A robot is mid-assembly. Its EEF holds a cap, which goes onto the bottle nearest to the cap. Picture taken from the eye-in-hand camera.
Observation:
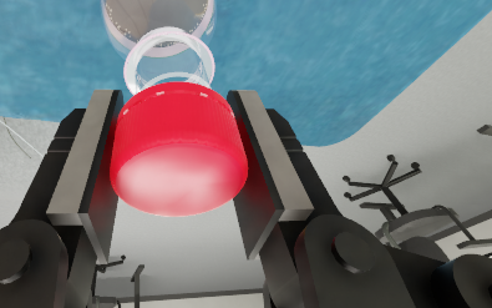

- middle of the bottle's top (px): [175, 104]
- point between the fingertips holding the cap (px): [175, 129]
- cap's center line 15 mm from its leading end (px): [179, 178]
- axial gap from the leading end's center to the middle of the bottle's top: 14.5 mm
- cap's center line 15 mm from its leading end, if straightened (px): [183, 180]
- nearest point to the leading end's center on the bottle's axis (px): [181, 139]
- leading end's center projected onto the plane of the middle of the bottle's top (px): [170, 95]
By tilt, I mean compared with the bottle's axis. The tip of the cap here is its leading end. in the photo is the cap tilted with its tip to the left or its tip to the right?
right
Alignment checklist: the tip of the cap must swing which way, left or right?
left
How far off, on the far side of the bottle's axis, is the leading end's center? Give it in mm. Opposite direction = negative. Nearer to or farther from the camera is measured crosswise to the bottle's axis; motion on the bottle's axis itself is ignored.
-4.2
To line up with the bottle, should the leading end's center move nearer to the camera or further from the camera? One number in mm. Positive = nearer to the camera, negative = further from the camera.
-4.2
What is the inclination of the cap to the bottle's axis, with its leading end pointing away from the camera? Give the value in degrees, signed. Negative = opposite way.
+3
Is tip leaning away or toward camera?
away
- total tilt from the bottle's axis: 5°
